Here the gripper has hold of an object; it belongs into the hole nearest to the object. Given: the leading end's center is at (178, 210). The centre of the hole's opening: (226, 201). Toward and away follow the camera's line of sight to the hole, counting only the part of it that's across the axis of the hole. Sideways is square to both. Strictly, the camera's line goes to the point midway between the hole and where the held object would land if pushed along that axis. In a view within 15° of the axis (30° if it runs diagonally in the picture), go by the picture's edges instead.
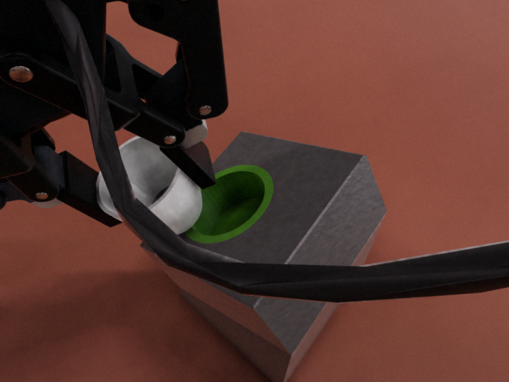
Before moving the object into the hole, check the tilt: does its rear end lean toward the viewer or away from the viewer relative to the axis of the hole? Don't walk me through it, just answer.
Toward

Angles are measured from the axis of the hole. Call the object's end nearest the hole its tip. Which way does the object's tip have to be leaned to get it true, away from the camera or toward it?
Toward

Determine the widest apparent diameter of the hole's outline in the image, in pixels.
85 px

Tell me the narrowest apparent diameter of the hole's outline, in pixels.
52 px

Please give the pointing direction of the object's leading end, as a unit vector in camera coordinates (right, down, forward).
[0.36, 0.48, 0.80]

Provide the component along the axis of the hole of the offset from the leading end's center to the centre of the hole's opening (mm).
7.5 mm

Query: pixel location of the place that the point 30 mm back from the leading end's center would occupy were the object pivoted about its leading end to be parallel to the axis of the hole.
(144, 168)

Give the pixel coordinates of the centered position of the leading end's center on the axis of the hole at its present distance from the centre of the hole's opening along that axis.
(219, 191)

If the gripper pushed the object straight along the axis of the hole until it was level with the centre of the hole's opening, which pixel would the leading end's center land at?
(185, 220)
